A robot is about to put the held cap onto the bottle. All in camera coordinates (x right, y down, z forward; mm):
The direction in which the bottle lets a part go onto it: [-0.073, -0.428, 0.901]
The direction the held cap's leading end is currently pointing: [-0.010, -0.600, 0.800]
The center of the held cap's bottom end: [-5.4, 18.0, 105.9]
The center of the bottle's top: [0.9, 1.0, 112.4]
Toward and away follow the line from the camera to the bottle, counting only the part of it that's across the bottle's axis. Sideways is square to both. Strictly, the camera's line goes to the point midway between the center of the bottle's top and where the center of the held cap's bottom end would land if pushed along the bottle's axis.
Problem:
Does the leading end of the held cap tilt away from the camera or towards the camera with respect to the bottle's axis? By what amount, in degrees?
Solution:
Towards, 11°
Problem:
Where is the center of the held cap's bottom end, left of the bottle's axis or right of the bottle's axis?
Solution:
Left
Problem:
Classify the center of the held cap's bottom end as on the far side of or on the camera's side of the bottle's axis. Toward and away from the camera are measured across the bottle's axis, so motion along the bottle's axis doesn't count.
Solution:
Far side
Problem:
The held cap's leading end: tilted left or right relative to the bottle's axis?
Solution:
Right
